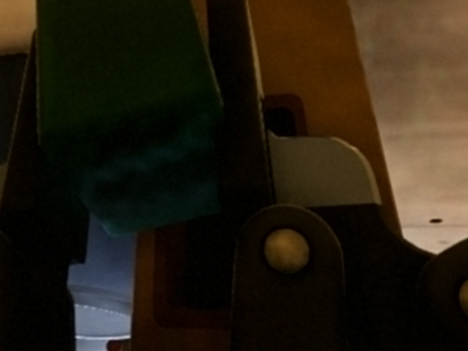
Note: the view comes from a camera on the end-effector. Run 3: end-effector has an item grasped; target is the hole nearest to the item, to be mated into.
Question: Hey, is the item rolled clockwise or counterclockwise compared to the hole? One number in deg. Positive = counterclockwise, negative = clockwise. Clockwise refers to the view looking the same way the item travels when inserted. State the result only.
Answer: +12

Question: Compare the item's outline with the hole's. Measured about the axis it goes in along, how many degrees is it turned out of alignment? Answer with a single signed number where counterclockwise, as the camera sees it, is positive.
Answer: +12 degrees

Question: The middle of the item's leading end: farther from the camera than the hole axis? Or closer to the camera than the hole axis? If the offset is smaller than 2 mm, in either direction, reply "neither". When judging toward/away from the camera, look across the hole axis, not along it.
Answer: Farther

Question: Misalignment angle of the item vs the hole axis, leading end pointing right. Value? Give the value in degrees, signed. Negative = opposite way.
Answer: -1

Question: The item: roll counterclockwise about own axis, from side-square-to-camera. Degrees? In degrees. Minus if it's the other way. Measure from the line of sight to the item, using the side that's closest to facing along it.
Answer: -11

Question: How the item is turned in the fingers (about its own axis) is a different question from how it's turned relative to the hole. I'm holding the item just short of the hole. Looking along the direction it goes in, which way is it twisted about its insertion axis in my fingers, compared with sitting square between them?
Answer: Counterclockwise

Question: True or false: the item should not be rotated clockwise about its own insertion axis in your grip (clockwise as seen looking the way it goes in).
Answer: False
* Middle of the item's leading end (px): (160, 131)
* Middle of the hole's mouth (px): (233, 199)
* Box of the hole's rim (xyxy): [164, 106, 319, 309]
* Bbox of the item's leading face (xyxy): [92, 41, 249, 241]
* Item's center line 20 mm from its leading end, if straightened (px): (134, 75)
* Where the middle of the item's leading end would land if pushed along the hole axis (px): (174, 159)
